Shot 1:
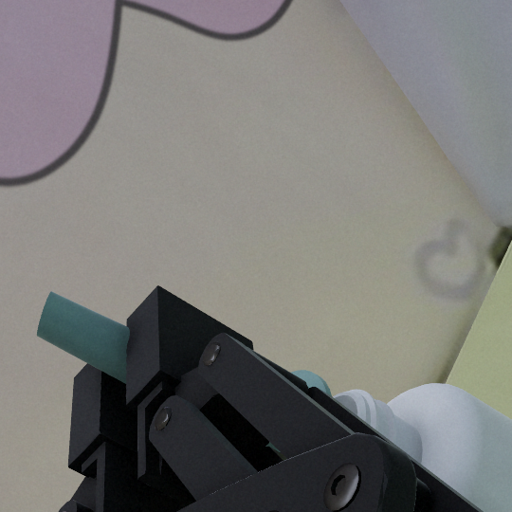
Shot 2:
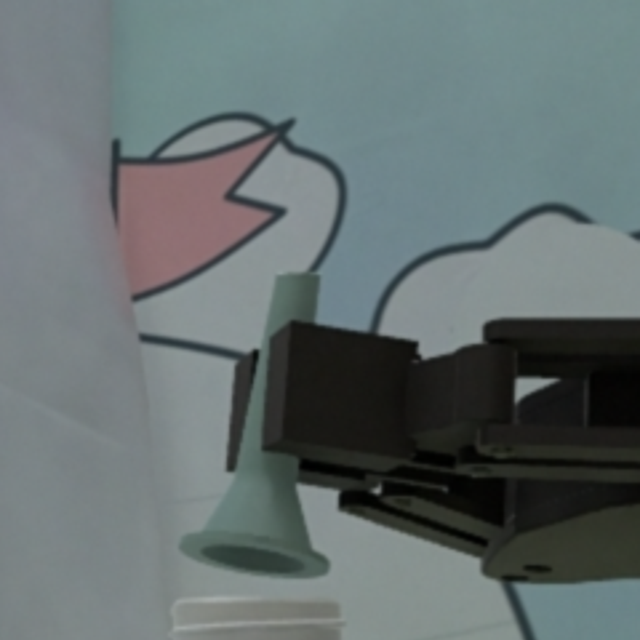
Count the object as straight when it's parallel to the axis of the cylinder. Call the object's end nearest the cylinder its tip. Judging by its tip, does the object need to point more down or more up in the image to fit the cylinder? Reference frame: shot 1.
down
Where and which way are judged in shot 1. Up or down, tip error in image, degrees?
Up 4°
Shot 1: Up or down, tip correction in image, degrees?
Down 4°
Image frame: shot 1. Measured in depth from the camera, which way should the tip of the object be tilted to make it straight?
Toward the camera
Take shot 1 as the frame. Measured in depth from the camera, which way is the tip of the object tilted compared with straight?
Away from the camera
